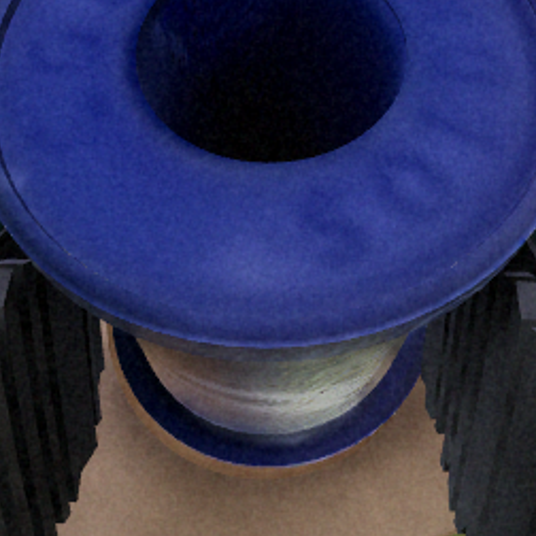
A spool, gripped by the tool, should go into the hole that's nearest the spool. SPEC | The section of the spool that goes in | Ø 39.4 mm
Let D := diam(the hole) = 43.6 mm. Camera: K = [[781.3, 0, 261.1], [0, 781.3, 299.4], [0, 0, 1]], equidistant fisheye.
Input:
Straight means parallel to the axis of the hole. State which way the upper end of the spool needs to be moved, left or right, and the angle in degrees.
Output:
Right, 3 degrees
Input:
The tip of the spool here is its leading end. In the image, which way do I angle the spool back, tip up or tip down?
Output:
Tip up
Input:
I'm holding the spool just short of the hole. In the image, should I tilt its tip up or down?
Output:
Up
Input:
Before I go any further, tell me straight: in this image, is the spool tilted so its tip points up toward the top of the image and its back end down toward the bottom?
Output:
No
